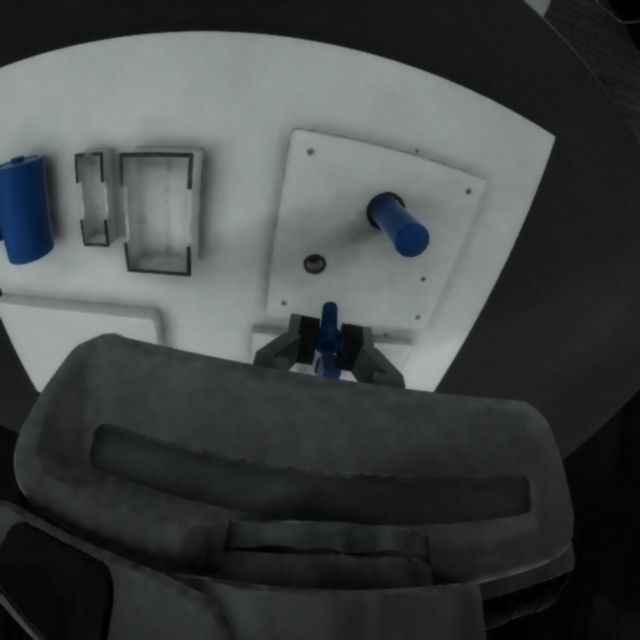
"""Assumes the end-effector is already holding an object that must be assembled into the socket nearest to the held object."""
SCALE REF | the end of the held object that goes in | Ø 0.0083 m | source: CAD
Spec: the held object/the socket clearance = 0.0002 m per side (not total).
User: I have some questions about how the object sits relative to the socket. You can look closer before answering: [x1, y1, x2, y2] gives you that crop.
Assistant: [260, 210, 410, 360]
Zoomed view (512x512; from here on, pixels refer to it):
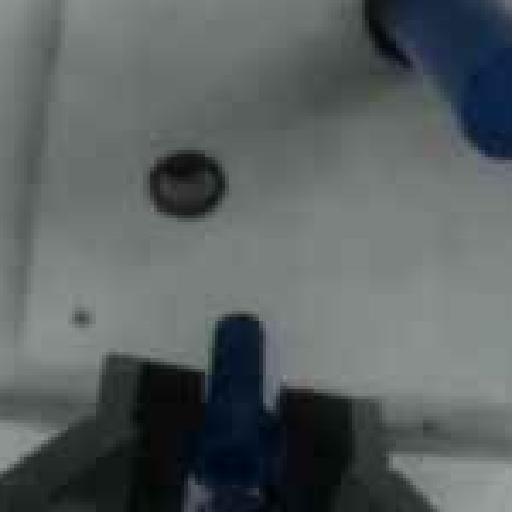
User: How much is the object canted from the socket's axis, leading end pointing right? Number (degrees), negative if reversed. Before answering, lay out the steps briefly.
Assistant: Leading end at (239, 332)
20 mm back along its center line: (234, 423)
If it were straight, that would be at (256, 413)
The difference has a component of 23.4 px left
At about 6.87 px/mm, that's 23.4 / 6.87 = 3.4 mm
Its rear end leans asin(3.4 / 20) = 10° that way, so its leading end points right
Answer: 10
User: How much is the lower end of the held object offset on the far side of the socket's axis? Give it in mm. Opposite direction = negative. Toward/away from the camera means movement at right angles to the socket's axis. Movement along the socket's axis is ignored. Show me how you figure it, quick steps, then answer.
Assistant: Leading end at (239, 332), socket at (187, 185)
Gap along the axis ≈ 19.0 mm
Pushed straight in, it lands at (225, 268)
Its miss has a component of 89.4 px away from the camera
Scale that way ≈ 5.06 px/mm
Offset = 89.4 / 5.06 = 17.7 mm
Answer: 17.7
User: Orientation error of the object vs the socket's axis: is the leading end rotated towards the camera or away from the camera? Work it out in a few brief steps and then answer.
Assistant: If it were straight, the object would be seen about 37° from end-on
It's seen about 41° from end-on
Its rear end leans 41 - 37 = 4° away from the camera, so its leading end points towards the camera
Answer: Towards
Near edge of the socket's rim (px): (182, 162)
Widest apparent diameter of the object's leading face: 51 px
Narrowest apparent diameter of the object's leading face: 39 px
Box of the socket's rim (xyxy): [160, 161, 213, 208]
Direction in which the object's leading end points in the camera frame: [0.06, -0.69, 0.72]
